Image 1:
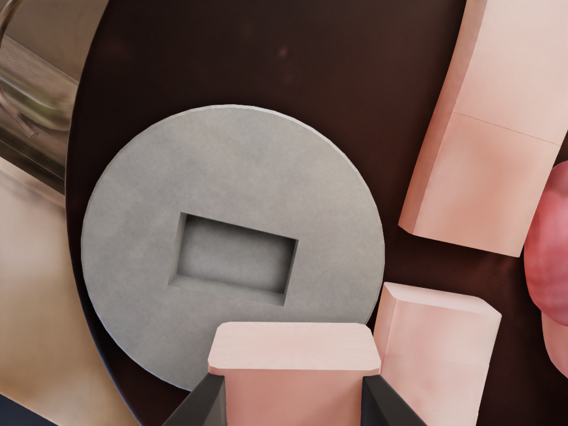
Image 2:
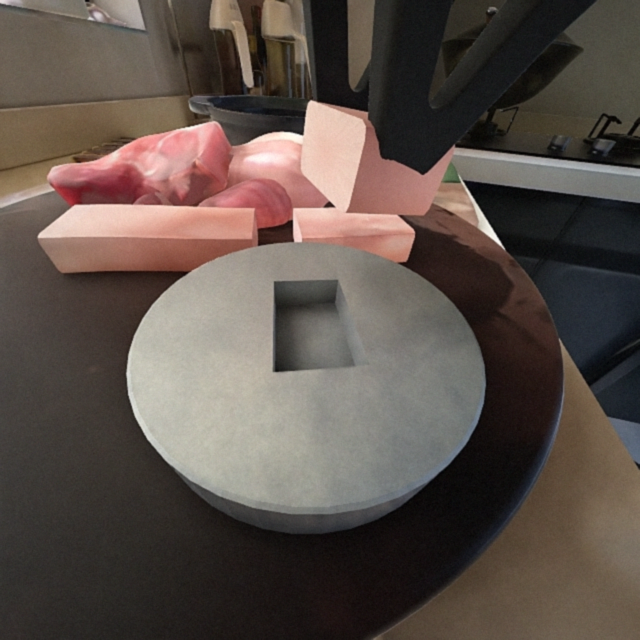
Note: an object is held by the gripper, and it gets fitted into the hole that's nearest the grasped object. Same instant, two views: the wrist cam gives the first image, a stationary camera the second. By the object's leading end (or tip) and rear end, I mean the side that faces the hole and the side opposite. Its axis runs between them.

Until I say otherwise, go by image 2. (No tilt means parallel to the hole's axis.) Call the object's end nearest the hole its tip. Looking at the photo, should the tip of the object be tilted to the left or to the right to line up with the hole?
To the right.

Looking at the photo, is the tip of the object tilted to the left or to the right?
To the left.

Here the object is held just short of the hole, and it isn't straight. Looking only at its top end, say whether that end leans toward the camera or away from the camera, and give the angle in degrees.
Away from the camera, 2°

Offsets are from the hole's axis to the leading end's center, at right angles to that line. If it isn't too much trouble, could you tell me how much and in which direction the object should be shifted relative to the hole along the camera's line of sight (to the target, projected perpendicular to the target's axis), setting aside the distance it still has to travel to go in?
26.2 mm toward the camera

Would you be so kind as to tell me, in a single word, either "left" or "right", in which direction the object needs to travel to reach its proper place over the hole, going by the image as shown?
left

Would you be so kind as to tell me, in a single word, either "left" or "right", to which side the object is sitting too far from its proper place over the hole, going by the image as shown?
right

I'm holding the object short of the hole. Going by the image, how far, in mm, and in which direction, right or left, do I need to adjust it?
8.6 mm, left
